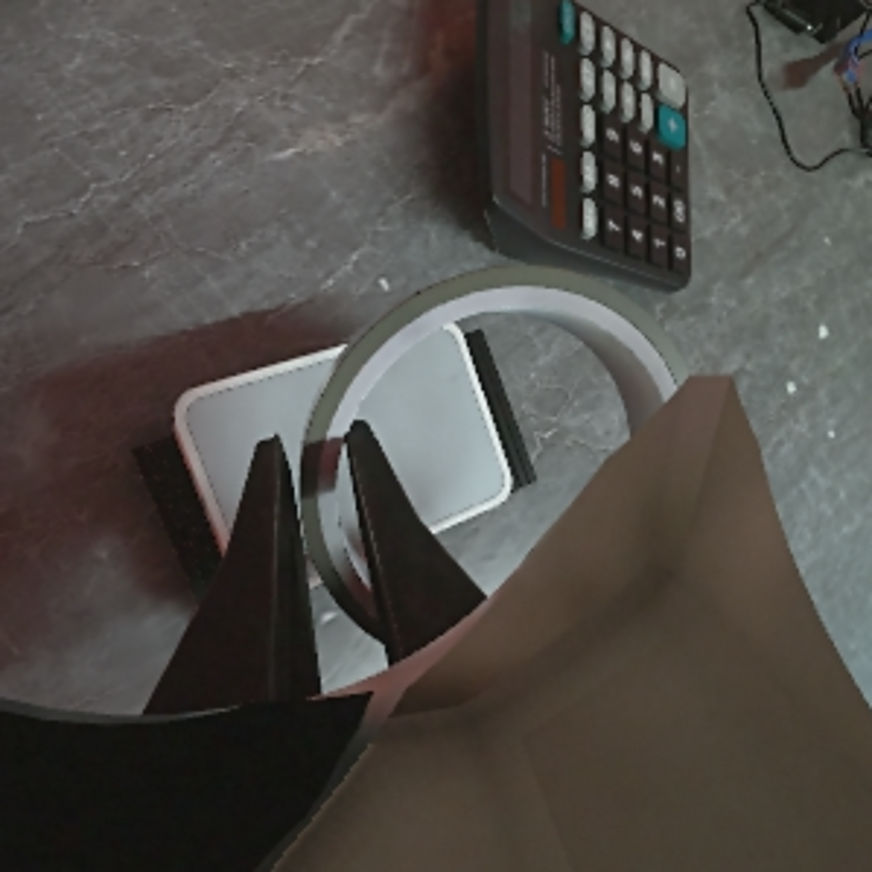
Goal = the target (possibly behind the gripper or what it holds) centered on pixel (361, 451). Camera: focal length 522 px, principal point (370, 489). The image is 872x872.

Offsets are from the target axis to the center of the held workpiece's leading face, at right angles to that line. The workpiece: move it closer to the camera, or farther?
Closer
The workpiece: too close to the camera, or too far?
Too far
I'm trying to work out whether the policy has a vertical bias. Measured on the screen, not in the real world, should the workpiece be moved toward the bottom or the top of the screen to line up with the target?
Top
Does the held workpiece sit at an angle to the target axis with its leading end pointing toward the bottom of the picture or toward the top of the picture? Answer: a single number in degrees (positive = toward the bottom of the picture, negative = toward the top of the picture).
-15
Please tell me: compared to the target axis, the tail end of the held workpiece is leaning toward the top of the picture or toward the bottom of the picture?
Down
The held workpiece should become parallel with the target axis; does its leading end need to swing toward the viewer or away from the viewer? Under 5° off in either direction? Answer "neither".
Toward
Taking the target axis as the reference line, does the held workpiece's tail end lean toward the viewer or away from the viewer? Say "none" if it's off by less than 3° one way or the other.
Toward
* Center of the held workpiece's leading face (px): (484, 472)
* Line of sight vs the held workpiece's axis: 24°
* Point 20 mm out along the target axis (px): (383, 443)
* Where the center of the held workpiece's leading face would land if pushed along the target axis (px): (408, 482)
